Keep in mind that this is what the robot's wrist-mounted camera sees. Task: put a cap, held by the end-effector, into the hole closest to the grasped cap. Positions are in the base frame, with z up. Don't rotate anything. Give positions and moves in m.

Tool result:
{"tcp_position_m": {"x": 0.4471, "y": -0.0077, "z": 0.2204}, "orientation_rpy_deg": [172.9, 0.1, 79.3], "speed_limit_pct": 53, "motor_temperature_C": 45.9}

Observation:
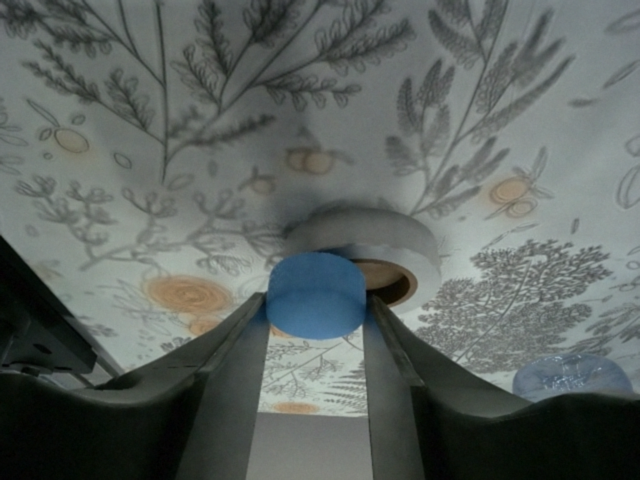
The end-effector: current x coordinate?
0.4471

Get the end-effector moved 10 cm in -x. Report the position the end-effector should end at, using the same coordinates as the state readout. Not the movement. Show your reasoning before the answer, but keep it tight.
Now at {"x": 0.4471, "y": -0.0077, "z": 0.2204}
Move by {"x": -0.1000, "y": 0.0000, "z": 0.0000}
x: 0.4471 - 0.1000 = 0.3471
y: -0.0077 + 0.0000 = -0.0077
z: 0.2204 + 0.0000 = 0.2204
Final answer: {"x": 0.3471, "y": -0.0077, "z": 0.2204}

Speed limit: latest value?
53%
